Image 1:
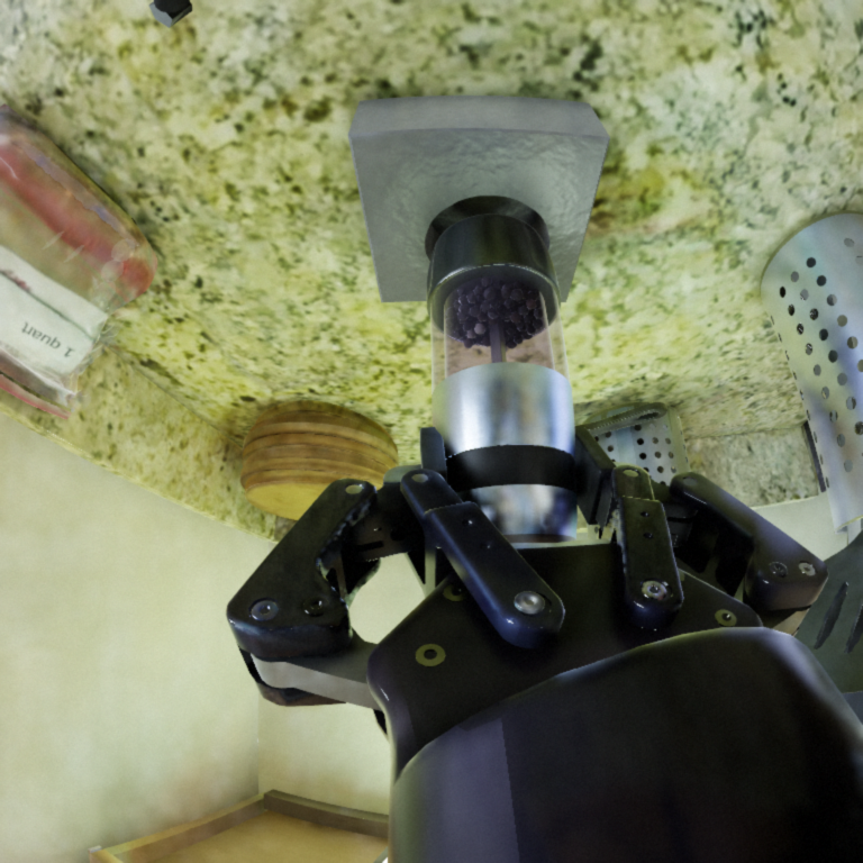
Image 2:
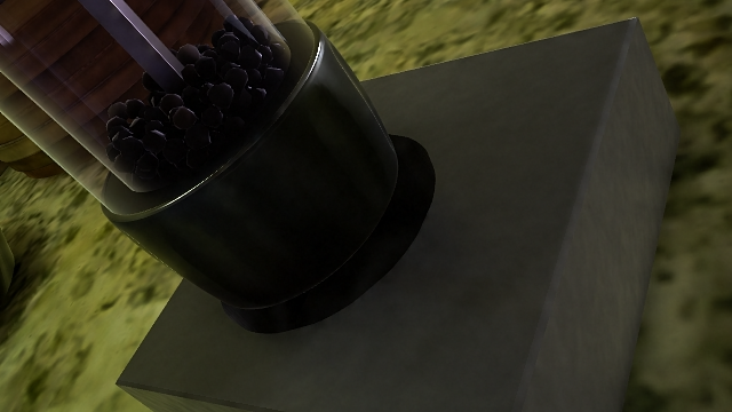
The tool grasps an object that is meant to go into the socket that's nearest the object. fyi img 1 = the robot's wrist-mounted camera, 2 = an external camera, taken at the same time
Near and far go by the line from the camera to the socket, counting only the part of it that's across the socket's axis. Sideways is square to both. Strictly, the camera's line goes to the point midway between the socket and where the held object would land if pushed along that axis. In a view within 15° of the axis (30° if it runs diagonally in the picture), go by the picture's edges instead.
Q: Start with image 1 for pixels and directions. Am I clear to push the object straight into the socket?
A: No. Tilt the object's rear end 2 deg nearer to the camera, pivoting on its leading end. Move the object 3 mm nearer to the camera. Then slide it straight in.
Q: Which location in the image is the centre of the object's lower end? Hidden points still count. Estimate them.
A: [488, 253]
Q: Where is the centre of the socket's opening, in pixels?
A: [487, 245]
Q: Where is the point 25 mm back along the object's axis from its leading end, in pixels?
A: [492, 291]
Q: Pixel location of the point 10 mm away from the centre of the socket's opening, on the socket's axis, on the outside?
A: [489, 259]
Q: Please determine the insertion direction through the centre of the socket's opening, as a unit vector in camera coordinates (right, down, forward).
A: [0.01, -0.91, 0.42]
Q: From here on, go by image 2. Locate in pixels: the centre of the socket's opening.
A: [321, 224]
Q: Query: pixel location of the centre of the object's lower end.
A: [305, 218]
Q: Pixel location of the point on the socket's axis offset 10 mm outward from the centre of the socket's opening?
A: [297, 197]
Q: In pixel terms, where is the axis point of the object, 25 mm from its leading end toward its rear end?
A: [238, 147]
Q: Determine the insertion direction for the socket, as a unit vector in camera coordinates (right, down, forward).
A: [0.52, 0.65, 0.55]
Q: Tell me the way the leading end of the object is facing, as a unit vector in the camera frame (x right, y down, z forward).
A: [0.55, 0.64, 0.53]
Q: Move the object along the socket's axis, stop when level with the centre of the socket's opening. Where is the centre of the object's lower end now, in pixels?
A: [312, 226]
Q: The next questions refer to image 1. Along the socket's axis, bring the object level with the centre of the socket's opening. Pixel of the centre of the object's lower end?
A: [488, 249]
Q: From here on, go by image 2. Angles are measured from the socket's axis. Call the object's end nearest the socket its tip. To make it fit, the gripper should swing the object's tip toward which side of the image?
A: Left
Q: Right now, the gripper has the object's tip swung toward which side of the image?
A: Right
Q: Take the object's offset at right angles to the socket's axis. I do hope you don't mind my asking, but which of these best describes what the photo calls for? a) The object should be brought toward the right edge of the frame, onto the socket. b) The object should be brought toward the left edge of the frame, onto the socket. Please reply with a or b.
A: a
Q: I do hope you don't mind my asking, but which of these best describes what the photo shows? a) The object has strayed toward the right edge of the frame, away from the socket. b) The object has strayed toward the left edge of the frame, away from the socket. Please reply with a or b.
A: b
